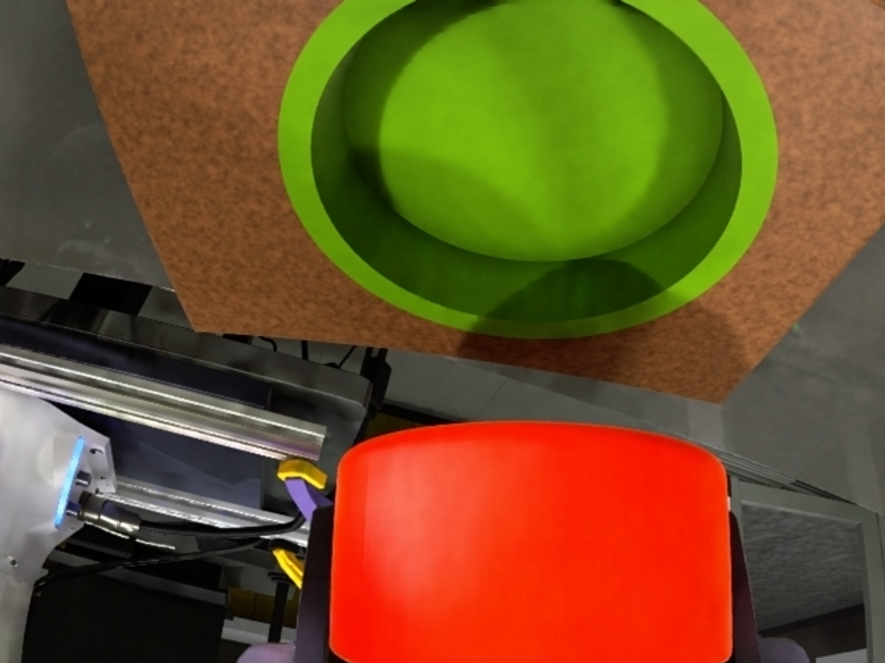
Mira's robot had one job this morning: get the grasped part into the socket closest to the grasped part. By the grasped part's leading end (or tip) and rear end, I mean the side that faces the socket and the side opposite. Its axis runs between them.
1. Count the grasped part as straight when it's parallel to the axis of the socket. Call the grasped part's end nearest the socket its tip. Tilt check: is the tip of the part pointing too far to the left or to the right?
left

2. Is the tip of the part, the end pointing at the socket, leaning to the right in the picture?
No

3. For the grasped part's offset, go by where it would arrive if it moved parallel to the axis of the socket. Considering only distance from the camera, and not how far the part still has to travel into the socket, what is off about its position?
It is too far from the camera

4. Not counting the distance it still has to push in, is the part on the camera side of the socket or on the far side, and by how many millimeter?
On the far side, 33 mm.

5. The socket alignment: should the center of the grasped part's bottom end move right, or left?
left

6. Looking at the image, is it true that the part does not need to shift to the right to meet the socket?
Yes

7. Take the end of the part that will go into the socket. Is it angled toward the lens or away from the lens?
Toward the lens

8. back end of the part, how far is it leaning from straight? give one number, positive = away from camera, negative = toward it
+15°

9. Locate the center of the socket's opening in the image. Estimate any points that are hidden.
[521, 185]

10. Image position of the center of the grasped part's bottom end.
[533, 464]

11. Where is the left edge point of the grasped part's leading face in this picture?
[350, 460]

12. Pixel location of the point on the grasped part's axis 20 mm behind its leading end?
[531, 572]

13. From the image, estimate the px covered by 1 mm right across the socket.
5.8

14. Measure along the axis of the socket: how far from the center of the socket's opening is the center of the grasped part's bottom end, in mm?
38 mm

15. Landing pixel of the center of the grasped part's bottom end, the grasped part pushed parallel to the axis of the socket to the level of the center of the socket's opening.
[545, 309]

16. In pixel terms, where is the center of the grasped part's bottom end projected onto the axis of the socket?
[498, 354]
